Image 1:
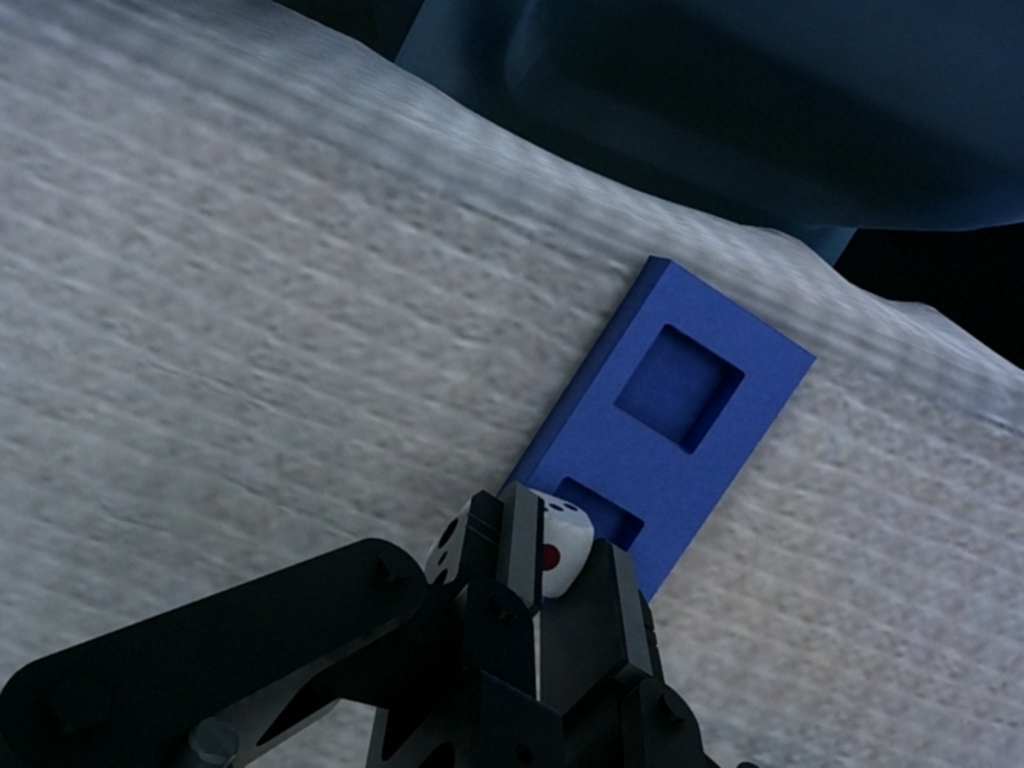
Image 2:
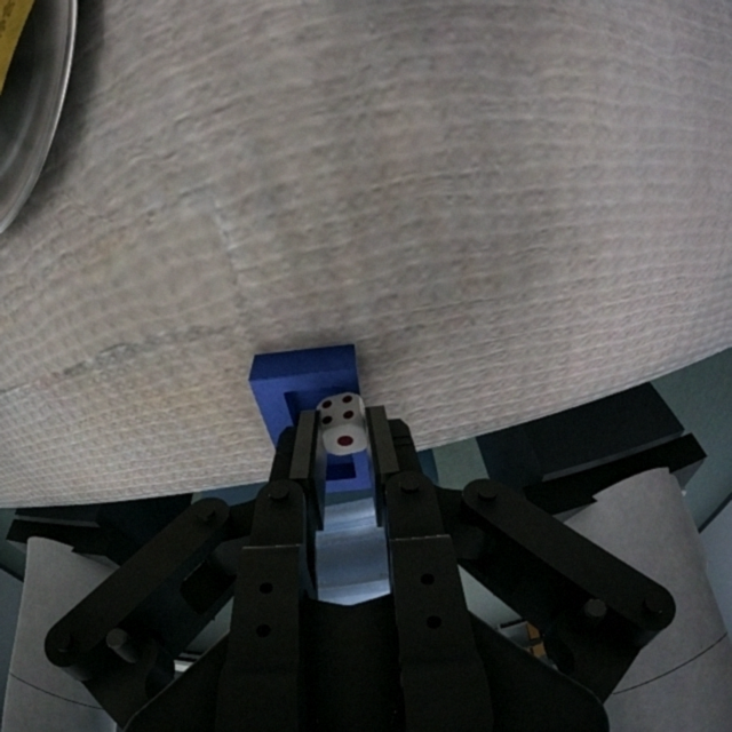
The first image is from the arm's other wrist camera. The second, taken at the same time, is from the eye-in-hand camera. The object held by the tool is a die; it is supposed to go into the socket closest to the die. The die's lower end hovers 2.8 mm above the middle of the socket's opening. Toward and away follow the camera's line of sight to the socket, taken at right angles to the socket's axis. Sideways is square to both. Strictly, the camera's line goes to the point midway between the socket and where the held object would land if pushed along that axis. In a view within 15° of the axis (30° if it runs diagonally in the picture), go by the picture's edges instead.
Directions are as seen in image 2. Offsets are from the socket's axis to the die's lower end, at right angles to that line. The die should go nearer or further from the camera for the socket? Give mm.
Further, 3.3 mm.
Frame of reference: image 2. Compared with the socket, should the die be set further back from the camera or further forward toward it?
Further back
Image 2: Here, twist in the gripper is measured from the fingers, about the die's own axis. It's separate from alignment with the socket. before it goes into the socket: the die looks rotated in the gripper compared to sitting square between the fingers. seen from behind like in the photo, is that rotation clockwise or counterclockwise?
counterclockwise
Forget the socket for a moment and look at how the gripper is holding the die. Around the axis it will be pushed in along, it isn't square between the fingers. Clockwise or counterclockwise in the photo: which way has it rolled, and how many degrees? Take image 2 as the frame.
counterclockwise, 13 degrees
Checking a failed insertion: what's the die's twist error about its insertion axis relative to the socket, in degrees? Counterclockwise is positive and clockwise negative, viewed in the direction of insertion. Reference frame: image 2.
10°
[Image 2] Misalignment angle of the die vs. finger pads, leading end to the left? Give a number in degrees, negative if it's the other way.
1
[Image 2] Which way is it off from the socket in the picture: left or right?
Right
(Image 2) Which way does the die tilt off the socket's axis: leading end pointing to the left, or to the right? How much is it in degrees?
1 degree left
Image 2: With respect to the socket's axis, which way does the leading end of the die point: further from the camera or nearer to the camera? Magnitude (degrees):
1 degree further
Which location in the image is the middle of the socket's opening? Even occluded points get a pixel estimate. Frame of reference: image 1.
(579, 539)
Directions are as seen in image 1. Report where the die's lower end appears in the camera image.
(536, 527)
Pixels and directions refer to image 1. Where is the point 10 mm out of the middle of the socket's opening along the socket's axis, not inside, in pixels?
(588, 557)
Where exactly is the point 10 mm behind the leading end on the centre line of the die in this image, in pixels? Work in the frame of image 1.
(542, 545)
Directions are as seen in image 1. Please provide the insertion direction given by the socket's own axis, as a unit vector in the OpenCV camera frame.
[-0.10, -0.20, 0.97]
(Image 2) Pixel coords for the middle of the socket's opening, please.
(316, 409)
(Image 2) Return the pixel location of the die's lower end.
(343, 408)
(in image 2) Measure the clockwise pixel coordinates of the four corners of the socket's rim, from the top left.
(282, 392), (340, 386), (347, 425), (294, 430)
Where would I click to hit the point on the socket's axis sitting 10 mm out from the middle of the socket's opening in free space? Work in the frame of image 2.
(315, 428)
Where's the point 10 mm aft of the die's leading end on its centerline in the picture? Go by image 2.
(344, 428)
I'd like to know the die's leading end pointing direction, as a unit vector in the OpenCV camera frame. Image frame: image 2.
[-0.09, -0.62, 0.78]
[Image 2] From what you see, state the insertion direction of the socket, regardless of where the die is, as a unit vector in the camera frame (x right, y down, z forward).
[-0.08, -0.63, 0.77]
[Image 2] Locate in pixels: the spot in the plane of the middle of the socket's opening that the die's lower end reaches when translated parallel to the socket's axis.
(342, 403)
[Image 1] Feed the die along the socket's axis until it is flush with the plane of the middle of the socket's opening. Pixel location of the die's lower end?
(534, 523)
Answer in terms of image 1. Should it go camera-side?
No.
